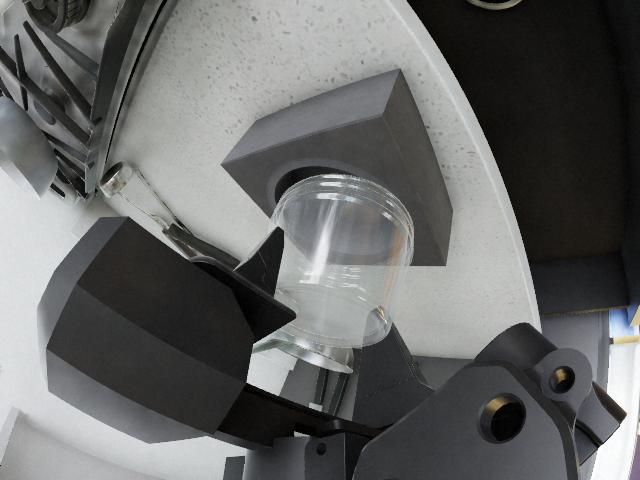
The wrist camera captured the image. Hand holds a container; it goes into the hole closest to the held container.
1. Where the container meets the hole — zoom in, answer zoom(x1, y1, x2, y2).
zoom(150, 120, 470, 440)
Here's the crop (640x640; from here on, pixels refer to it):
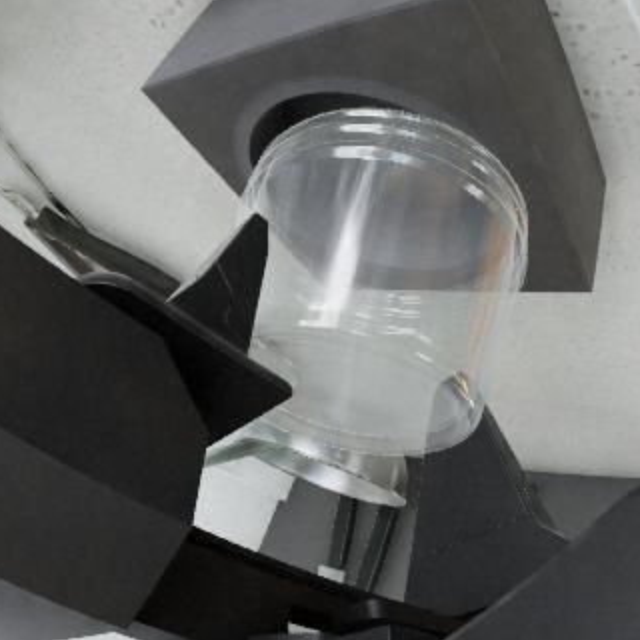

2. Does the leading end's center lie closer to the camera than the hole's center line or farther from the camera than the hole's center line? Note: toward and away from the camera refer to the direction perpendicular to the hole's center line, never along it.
closer

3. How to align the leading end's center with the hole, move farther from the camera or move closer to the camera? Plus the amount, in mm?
farther, 5.2 mm

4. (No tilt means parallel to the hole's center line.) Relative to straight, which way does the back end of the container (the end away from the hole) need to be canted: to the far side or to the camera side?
Far side

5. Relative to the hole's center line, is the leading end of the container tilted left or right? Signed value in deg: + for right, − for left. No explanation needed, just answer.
-5

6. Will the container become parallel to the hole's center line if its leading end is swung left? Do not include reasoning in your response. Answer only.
no
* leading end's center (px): [388, 214]
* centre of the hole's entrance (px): [371, 194]
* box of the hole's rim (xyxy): [249, 92, 504, 269]
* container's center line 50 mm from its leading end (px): [352, 358]
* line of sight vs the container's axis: 48 degrees
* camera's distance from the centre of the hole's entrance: 19.0 cm
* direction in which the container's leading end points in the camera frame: [0.23, -0.75, 0.62]
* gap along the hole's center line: 8.4 mm
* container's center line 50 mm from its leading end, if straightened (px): [330, 363]
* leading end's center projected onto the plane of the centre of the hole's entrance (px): [396, 193]
